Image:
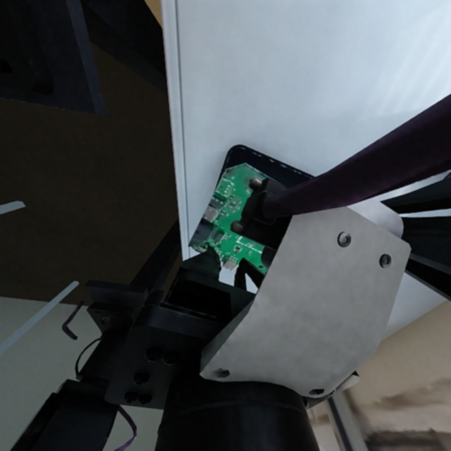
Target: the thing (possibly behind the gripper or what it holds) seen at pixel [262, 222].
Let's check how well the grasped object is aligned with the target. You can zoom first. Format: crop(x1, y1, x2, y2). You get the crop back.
crop(150, 60, 410, 320)
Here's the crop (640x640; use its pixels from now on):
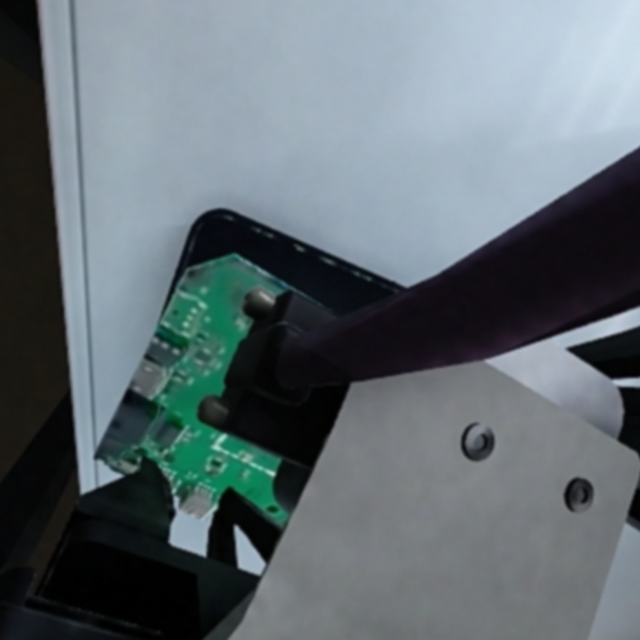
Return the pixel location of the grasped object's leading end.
(254, 431)
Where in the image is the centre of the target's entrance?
(276, 401)
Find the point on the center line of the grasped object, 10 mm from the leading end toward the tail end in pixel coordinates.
(256, 448)
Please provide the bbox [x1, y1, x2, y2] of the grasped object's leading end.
[91, 234, 470, 536]
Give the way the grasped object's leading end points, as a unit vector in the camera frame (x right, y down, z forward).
[0.09, -0.60, 0.79]
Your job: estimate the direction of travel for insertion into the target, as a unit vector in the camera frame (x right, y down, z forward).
[0.06, -0.51, 0.86]
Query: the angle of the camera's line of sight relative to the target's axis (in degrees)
32°
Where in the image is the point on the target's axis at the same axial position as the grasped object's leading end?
(281, 415)
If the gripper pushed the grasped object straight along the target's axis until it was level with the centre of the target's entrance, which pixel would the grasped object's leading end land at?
(251, 416)
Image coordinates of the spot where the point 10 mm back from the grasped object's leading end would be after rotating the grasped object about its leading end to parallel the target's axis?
(257, 446)
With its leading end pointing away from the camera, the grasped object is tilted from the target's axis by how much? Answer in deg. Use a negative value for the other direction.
-5
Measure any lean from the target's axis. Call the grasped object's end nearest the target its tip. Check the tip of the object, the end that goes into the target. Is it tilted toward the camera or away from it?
Toward the camera
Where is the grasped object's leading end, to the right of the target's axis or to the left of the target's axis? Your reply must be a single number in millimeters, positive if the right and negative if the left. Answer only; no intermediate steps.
-11
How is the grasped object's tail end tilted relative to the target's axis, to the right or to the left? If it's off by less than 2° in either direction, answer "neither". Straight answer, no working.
Left
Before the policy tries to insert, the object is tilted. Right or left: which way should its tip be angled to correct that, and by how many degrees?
Left, 4 degrees
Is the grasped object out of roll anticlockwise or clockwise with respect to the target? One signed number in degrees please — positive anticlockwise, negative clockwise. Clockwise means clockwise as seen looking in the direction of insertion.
-7
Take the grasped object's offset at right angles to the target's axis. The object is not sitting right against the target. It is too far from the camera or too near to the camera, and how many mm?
Too far from the camera, by 4 mm.
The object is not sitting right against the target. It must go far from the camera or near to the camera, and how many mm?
Near to the camera, by 4 mm.
